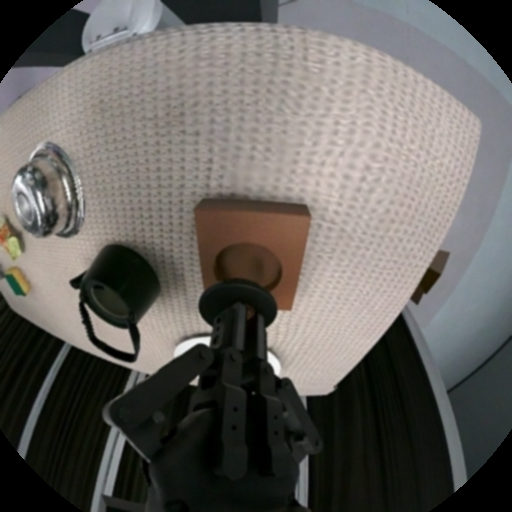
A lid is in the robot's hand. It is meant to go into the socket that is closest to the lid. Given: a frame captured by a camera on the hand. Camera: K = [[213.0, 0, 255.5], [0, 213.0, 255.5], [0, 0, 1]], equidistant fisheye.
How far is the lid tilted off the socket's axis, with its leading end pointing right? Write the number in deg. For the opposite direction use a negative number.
-3

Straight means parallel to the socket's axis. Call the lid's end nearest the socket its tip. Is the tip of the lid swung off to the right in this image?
No.

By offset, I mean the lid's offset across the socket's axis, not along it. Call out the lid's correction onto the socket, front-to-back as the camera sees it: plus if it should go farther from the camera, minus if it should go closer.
-6.1 mm

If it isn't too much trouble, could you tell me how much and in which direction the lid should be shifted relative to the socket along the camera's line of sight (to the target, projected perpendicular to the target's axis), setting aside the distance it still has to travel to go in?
6.1 mm toward the camera

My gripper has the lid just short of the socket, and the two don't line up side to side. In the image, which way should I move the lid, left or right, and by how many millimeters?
Right, 3.4 mm

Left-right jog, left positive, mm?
-3.4 mm
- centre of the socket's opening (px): (247, 272)
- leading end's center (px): (238, 300)
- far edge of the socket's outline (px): (243, 296)
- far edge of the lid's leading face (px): (235, 319)
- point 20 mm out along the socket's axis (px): (244, 288)
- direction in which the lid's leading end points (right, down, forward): [0.00, -0.57, 0.82]
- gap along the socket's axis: 29.0 mm
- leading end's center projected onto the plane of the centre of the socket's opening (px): (242, 277)
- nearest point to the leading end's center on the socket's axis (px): (243, 296)
